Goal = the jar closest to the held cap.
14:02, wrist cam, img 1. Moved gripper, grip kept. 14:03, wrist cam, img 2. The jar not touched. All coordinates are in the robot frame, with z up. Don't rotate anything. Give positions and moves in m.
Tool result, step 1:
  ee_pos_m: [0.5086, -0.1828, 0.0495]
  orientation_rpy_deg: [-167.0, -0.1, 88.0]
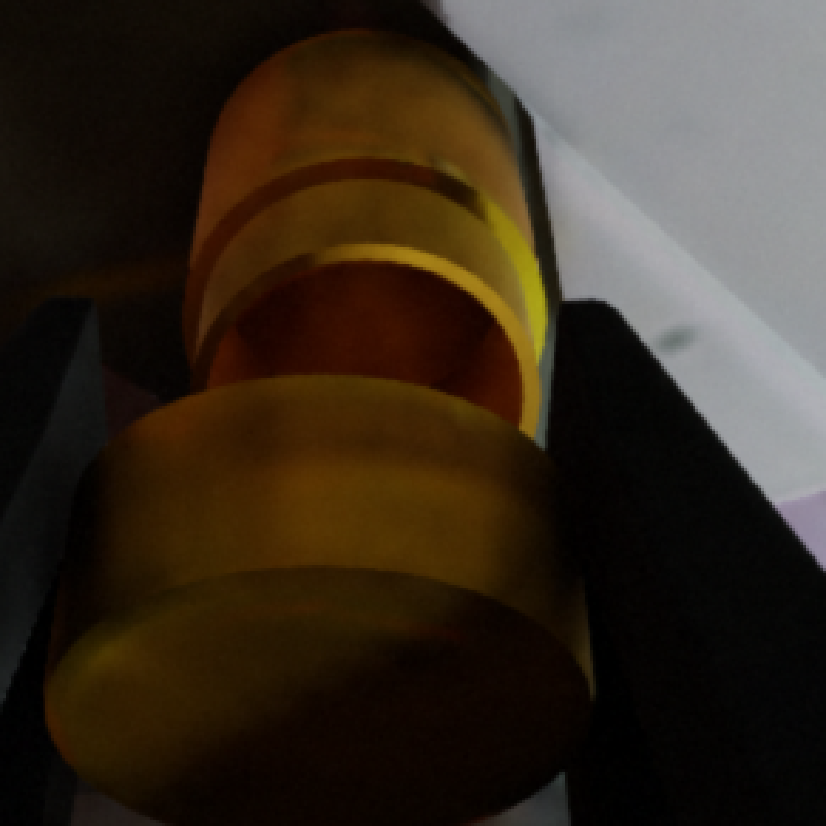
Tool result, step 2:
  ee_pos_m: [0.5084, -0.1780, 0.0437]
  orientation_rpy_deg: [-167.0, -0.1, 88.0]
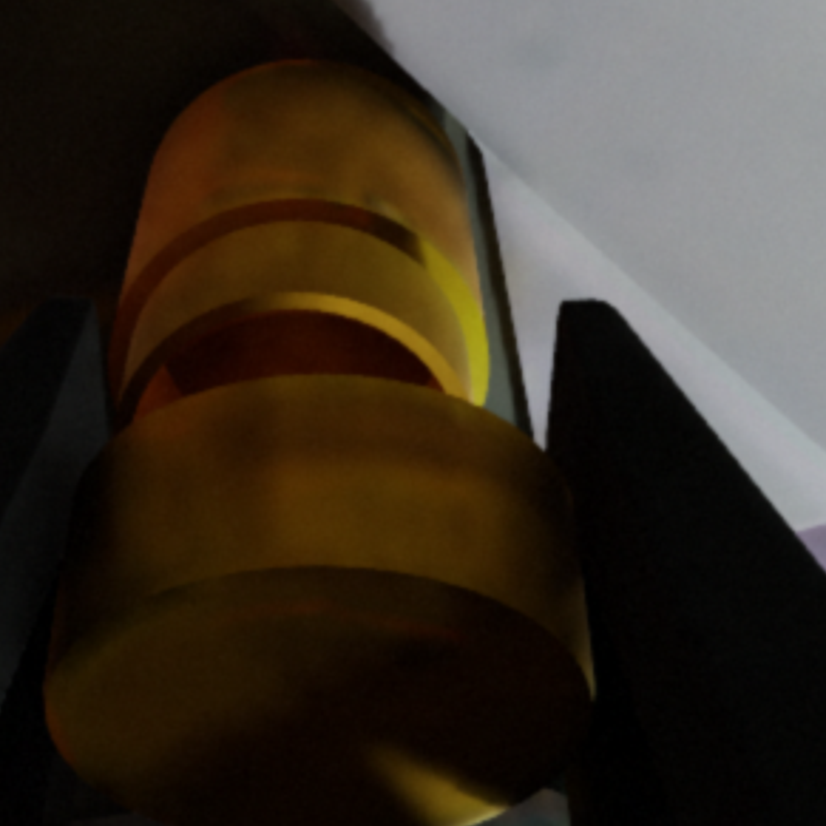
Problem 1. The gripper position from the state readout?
[0.5084, -0.1780, 0.0437]

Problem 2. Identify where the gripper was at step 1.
[0.5086, -0.1828, 0.0495]

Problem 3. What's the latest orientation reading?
[-167.0, -0.1, 88.0]

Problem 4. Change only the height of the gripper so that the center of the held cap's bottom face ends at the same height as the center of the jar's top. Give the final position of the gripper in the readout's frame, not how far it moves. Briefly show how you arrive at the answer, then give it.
Now at [0.5084, -0.1780, 0.0437]
Move by [0.0000, 0.0000, -0.0168]
x: 0.5084 + 0.0000 = 0.5084
y: -0.1780 + 0.0000 = -0.1780
z: 0.0437 - 0.0168 = 0.0269
Answer: [0.5084, -0.1780, 0.0269]
